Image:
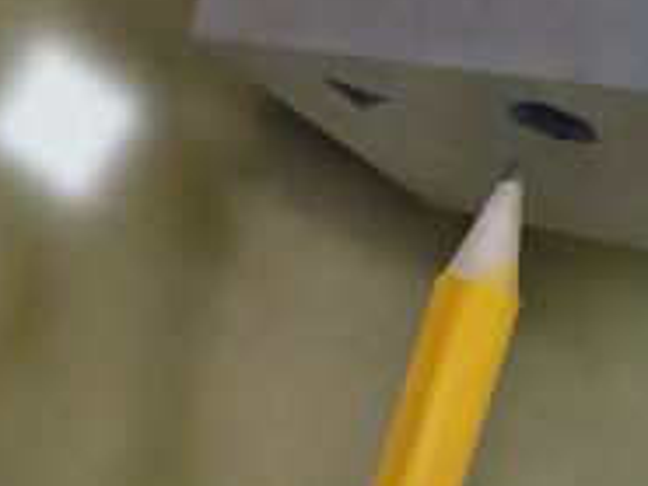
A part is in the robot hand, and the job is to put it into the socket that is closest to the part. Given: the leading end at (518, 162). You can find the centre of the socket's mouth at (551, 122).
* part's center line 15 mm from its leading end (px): (467, 328)
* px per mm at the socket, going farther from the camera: 3.4
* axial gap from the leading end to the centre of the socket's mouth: 4 mm
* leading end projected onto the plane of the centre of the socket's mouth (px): (535, 114)
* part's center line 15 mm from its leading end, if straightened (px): (460, 326)
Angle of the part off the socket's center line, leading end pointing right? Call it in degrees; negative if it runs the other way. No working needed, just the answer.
-2
